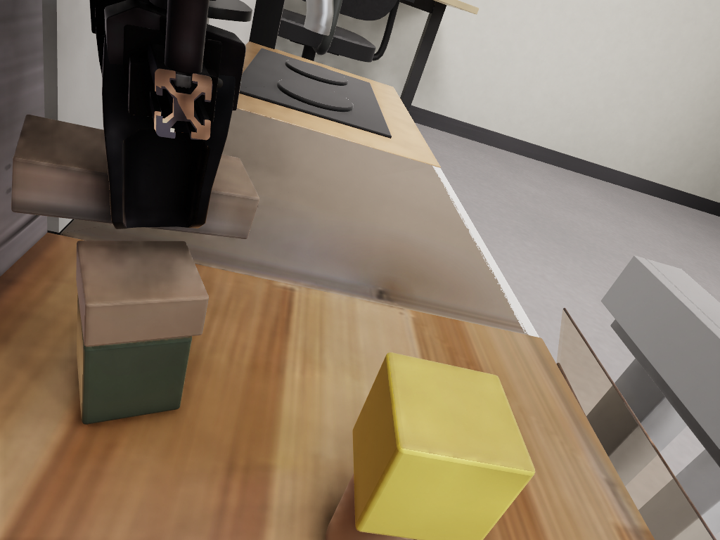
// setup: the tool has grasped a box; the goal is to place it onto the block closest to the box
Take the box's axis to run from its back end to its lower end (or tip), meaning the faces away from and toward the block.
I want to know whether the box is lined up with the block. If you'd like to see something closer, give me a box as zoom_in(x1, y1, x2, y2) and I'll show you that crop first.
zoom_in(0, 40, 390, 430)
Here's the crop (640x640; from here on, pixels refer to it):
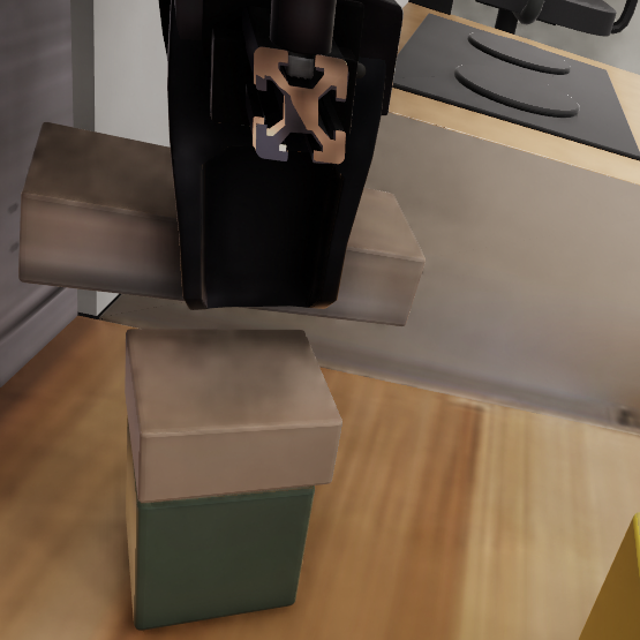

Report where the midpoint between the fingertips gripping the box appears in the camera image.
(253, 247)

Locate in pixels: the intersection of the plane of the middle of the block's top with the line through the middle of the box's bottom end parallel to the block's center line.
(225, 310)

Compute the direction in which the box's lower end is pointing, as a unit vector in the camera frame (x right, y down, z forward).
[-0.37, 0.81, 0.47]

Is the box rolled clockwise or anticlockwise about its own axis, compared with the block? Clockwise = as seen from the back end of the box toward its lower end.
Clockwise

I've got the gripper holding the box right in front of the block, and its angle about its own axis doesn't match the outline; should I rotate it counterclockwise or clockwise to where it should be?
Rotate it 5° counterclockwise.

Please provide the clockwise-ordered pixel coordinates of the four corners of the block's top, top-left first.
(124, 326), (306, 327), (346, 422), (138, 434)

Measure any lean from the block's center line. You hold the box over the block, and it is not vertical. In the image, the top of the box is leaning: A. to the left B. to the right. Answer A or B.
B

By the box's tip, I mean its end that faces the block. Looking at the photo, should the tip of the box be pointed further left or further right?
It should be pointed further right.

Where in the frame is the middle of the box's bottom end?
(229, 267)

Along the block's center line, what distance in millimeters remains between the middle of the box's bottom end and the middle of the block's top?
9.1 mm

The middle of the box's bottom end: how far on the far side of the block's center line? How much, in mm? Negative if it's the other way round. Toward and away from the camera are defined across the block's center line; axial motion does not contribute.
20.4

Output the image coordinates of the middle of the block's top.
(233, 373)

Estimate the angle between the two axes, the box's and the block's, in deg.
4°
